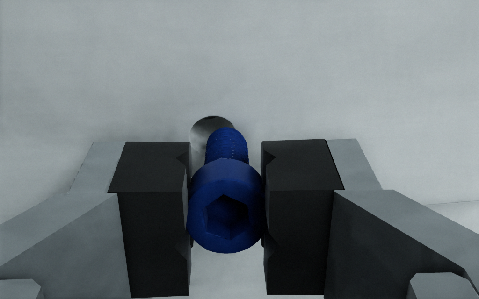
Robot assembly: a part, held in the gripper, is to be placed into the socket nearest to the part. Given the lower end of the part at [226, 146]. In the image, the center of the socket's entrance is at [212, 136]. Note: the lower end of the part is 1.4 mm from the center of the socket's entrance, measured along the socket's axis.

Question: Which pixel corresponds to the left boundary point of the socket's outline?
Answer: [189, 140]

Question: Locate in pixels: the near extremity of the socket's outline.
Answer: [209, 116]

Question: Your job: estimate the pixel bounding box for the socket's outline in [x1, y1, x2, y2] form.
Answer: [189, 116, 235, 154]

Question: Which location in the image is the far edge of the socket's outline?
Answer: [215, 154]

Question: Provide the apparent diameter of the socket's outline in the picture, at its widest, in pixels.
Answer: 46 px

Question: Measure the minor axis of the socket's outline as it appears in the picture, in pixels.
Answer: 38 px

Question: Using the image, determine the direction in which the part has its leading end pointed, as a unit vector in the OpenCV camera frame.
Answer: [-0.02, -0.38, 0.93]

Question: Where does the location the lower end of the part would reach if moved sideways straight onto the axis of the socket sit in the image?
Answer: [213, 140]

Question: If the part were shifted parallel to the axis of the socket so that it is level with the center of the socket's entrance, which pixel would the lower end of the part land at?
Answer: [226, 142]

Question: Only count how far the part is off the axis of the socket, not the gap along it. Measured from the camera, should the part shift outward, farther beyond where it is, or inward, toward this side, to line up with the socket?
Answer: Inward

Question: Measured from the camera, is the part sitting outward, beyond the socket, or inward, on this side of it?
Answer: Outward

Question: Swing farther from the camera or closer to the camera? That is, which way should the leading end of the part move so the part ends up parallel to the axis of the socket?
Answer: Closer

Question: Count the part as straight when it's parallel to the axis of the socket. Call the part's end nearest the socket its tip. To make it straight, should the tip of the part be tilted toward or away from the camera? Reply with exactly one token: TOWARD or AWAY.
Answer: TOWARD

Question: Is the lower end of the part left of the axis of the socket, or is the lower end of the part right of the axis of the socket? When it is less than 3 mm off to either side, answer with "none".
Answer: none

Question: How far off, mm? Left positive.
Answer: -2.4 mm

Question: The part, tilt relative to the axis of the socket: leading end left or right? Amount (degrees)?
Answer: Right, 4°

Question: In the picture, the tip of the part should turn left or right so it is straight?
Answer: left

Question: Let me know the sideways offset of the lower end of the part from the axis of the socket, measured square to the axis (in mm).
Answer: 3.1 mm
